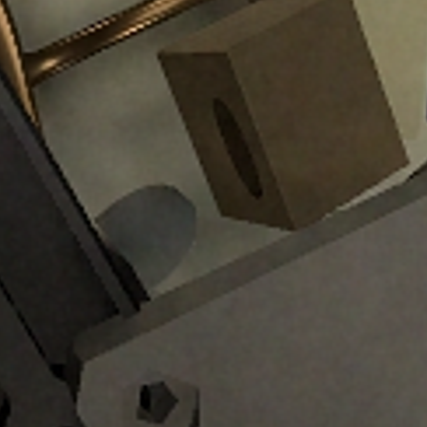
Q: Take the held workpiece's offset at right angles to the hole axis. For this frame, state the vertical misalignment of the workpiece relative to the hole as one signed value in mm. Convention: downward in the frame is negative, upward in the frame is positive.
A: -4.4 mm
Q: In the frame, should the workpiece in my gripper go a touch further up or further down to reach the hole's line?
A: up
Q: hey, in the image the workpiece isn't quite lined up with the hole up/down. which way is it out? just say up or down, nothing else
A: down
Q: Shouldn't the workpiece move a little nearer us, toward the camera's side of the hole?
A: Yes
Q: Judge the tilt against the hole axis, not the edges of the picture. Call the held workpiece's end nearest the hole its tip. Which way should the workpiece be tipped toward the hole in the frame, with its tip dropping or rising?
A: dropping
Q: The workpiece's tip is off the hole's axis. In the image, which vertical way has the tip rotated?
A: Up
